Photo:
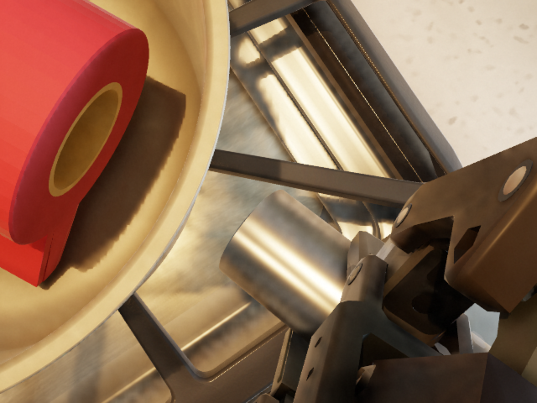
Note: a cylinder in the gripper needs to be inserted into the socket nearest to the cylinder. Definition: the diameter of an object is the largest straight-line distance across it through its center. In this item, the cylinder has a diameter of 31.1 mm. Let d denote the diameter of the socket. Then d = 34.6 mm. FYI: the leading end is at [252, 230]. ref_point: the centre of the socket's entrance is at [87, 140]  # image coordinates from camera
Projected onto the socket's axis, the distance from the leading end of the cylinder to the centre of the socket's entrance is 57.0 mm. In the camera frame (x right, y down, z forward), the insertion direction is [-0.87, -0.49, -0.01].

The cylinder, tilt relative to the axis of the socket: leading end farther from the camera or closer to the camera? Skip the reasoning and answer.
farther

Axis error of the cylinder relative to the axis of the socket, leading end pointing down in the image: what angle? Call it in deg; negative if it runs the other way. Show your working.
Leading end at [252, 230]
30 mm back along its center line: [330, 291]
If it were straight, that would be at [337, 278]
The difference has a component of 15.3 px down in the image
At about 3.35 px/mm, that's 15.3 / 3.35 = 4.6 mm
Its rear end leans asin(4.6 / 30) = 9° that way, so its leading end points up in the image
Answer: -9

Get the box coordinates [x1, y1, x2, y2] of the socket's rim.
[53, 89, 118, 189]

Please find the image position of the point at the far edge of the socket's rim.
[100, 147]

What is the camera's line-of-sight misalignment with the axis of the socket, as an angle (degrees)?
74°

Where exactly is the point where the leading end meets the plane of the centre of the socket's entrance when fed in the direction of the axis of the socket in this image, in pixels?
[88, 138]
